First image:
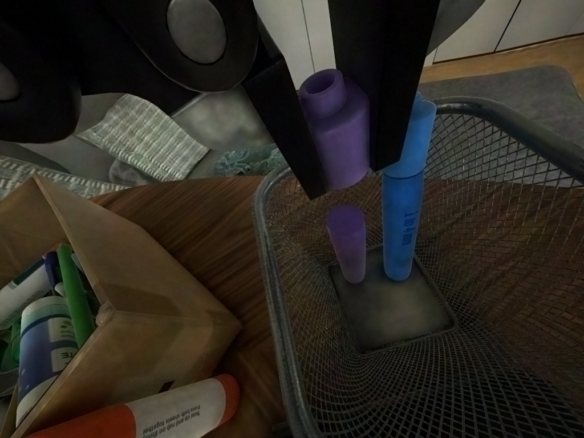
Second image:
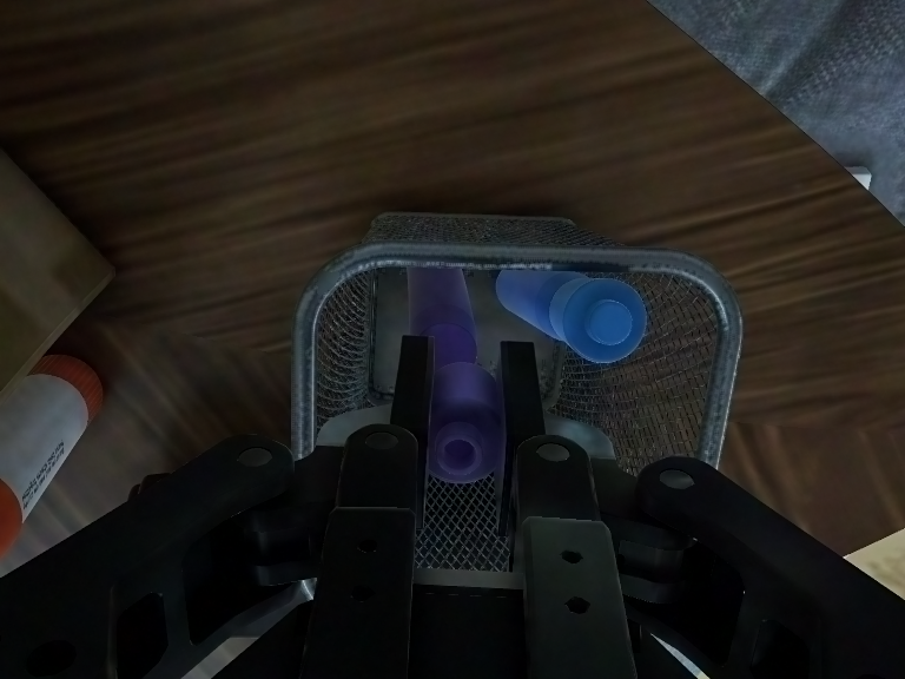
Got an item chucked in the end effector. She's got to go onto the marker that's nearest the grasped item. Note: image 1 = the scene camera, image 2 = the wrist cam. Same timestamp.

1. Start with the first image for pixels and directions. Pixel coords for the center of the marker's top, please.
[344, 219]

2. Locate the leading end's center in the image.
[341, 168]

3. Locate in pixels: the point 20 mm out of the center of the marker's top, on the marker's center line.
[340, 190]

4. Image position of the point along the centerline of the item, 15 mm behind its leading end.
[331, 127]

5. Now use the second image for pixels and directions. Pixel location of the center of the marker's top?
[445, 353]

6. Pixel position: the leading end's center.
[462, 395]

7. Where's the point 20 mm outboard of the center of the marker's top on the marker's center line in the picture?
[451, 386]

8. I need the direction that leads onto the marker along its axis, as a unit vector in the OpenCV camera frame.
[-0.08, -0.35, 0.93]

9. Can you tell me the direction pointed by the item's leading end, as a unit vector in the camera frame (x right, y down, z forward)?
[0.02, -0.36, 0.93]

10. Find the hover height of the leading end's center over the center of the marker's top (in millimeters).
28.2

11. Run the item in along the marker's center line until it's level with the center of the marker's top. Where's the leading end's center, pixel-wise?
[452, 347]

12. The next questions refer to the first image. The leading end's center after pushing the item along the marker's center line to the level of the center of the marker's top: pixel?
[346, 214]

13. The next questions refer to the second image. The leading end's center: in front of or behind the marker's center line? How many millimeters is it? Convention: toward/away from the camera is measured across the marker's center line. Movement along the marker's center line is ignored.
1.1 mm in front

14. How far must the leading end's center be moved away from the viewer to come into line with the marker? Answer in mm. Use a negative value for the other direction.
1.1

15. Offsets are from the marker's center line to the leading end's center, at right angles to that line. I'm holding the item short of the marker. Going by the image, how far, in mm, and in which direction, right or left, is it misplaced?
1.9 mm, right

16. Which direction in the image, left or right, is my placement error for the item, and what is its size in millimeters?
Right, 1.9 mm

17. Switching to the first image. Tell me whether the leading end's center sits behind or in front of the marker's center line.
behind

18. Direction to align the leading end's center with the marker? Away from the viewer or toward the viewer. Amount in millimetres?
2.0 mm toward
